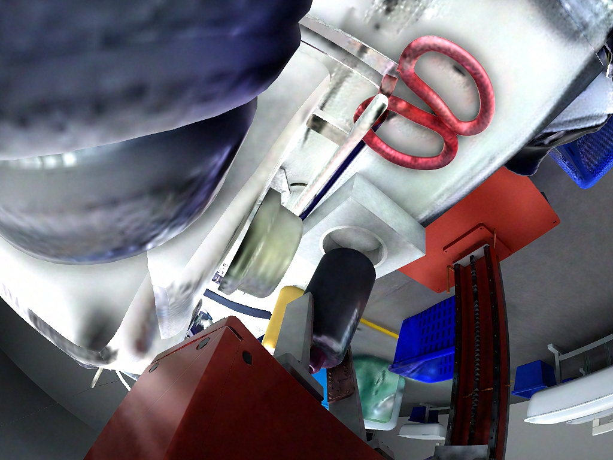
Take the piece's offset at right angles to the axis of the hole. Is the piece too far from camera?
Yes

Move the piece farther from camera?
No

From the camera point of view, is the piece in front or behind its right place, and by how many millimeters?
Behind, 7 mm

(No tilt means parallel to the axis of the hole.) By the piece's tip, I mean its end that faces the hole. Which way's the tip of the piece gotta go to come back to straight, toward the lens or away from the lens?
Toward

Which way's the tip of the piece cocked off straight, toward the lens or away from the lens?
Away

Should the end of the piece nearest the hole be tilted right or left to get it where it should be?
left

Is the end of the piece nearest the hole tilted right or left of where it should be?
right
